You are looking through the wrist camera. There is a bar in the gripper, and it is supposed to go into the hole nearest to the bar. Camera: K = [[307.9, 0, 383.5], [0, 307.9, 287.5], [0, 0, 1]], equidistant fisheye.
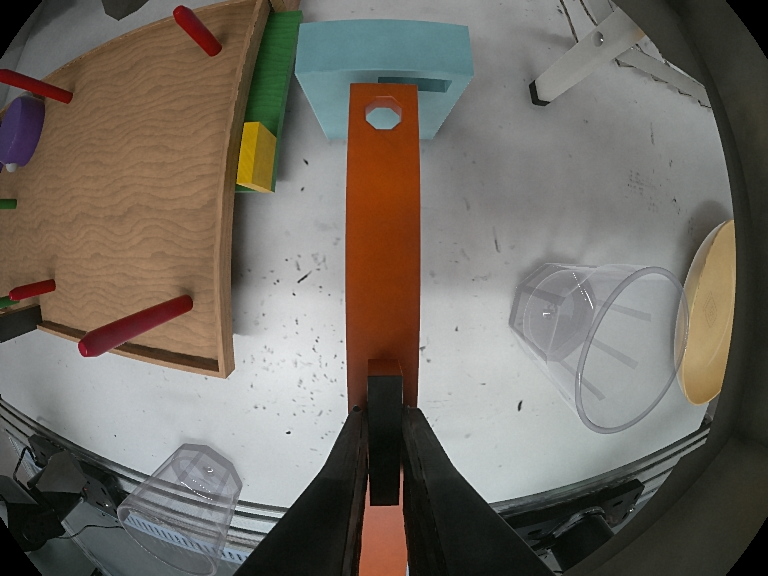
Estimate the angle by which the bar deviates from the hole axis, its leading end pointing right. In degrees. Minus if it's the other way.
0

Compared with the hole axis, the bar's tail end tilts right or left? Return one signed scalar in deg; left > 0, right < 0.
0

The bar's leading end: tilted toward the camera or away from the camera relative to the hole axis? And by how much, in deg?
Away, 6°

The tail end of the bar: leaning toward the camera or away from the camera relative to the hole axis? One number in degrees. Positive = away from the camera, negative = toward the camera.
-6

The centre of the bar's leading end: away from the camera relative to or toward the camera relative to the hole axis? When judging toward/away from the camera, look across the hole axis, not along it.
Toward

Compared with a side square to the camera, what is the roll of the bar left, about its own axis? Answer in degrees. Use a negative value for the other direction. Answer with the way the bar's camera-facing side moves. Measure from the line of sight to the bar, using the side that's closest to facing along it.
-2

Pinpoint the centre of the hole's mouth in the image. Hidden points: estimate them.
(414,84)

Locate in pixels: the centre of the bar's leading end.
(383,88)

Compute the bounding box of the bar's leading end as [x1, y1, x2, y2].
[350, 82, 417, 95]

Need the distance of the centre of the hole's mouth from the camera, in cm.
12.5 cm

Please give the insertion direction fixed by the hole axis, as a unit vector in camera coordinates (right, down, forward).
[-0.01, -0.98, -0.17]

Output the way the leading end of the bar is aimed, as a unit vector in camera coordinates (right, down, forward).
[0.00, -1.00, -0.07]

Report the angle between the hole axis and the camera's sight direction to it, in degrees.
62°

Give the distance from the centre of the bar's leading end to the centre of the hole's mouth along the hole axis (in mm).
3.5 mm

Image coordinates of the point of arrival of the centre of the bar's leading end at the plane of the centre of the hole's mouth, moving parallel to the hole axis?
(383,80)
